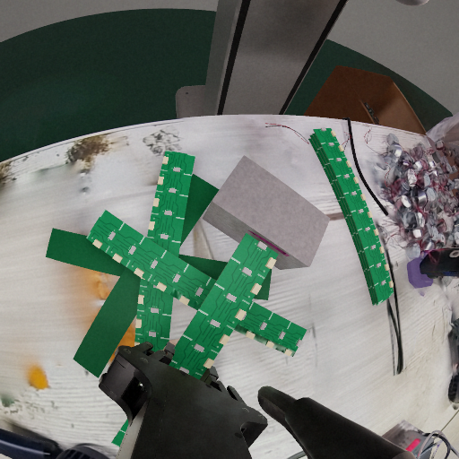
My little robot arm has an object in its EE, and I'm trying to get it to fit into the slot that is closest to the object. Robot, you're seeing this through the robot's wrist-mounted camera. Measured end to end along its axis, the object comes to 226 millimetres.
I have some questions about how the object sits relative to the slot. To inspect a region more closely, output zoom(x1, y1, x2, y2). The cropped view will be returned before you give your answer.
zoom(150, 200, 340, 390)
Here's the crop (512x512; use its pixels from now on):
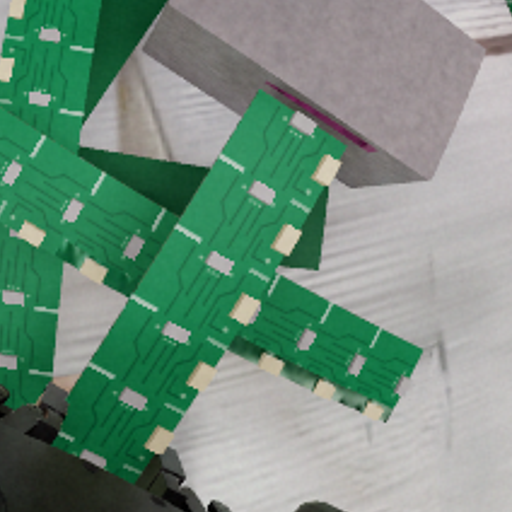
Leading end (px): (305, 117)
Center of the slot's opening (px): (321, 116)
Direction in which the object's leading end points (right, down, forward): [0.52, -0.82, 0.23]
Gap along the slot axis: 2.8 mm
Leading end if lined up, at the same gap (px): (317, 124)
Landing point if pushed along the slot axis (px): (309, 109)
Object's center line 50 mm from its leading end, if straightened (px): (216, 272)

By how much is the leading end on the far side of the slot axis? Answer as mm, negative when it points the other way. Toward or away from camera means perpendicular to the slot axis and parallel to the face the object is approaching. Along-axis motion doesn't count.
-0.5

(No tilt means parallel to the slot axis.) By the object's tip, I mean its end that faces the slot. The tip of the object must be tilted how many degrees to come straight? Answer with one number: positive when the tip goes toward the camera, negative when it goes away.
-4°

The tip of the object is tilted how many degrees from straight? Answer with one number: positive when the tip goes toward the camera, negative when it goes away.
+4°

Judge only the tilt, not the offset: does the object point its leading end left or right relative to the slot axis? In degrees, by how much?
Right, 1°
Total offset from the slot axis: 4.1 mm
